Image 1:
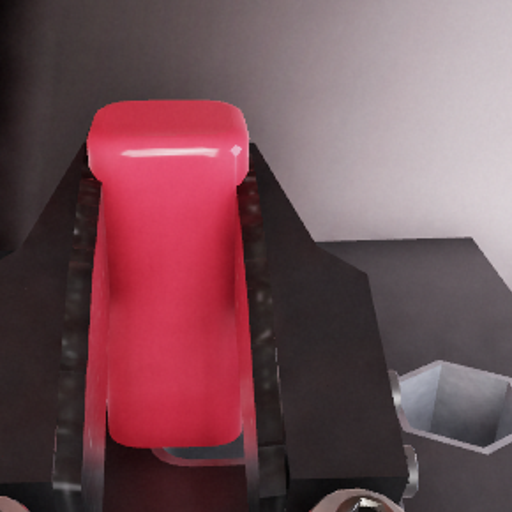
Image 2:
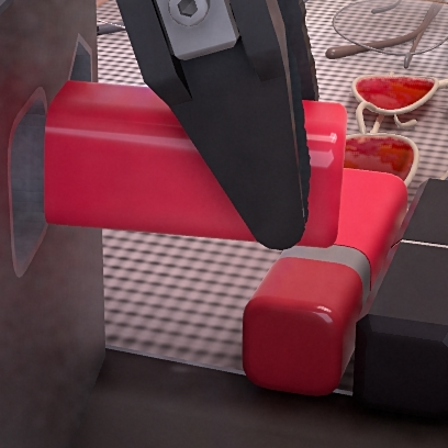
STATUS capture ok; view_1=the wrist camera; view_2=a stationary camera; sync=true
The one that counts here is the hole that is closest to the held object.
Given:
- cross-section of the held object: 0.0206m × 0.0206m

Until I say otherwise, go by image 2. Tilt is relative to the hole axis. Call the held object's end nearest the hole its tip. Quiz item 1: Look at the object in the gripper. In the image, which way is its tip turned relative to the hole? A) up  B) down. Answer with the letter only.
A

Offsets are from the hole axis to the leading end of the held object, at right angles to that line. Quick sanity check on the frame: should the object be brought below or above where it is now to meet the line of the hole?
Below

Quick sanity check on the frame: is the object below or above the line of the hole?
Above

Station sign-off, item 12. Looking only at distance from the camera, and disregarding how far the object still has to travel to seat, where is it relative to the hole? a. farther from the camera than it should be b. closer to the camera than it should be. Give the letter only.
a
